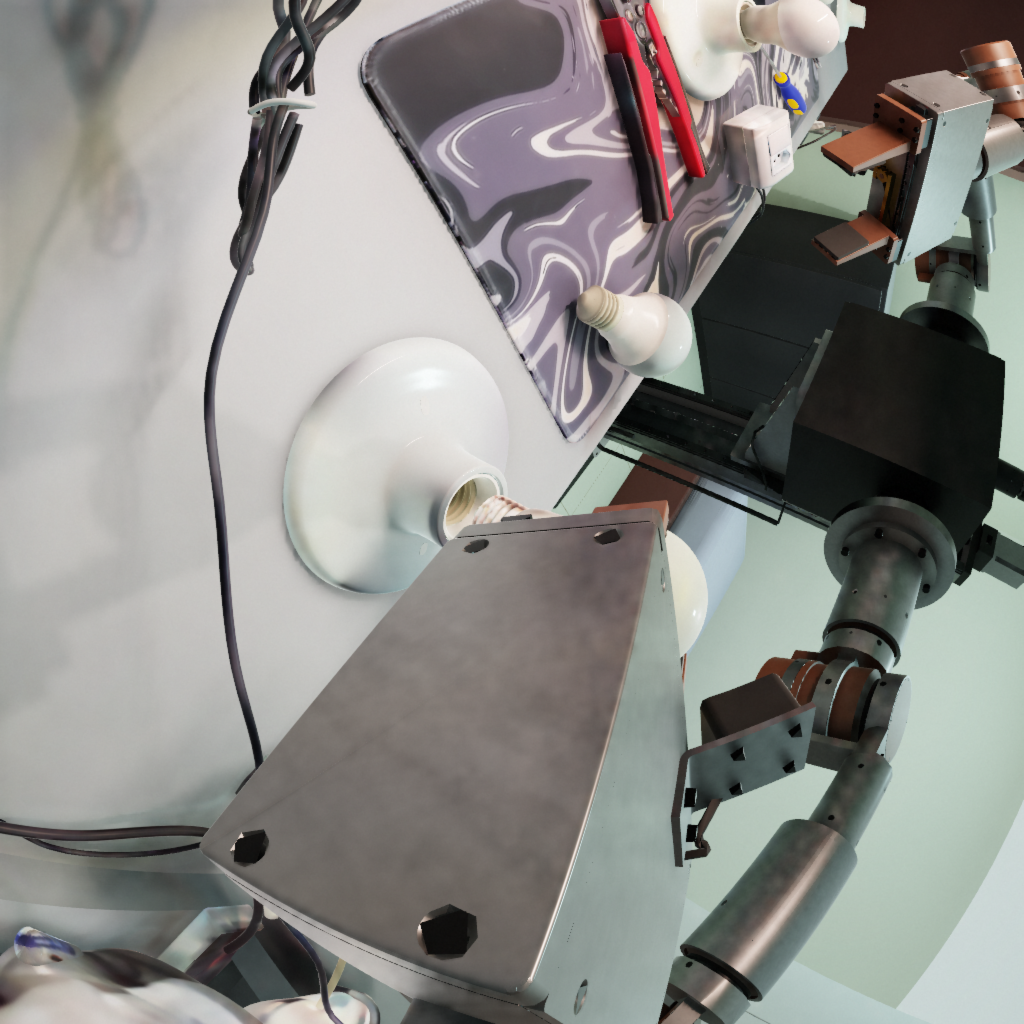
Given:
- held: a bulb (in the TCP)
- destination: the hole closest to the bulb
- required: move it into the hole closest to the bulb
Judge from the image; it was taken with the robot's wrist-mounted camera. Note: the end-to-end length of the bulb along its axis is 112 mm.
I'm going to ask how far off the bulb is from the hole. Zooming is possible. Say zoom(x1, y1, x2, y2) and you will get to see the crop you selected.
zoom(370, 440, 530, 600)
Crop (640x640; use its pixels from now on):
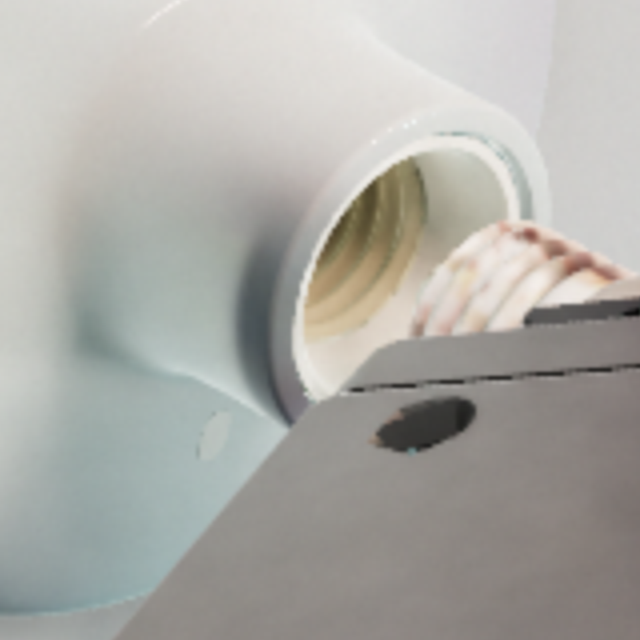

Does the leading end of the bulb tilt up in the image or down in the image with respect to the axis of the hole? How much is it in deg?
Up, 0.1 deg

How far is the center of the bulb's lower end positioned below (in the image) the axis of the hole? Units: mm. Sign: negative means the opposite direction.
0.0
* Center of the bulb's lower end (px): (436, 295)
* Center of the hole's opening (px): (419, 285)
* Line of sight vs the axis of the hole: 51.7 deg
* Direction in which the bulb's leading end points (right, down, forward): [-0.74, -0.40, 0.55]
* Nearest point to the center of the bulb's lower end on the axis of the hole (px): (435, 294)
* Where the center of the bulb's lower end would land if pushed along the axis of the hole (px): (420, 285)
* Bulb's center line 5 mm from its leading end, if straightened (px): (466, 312)
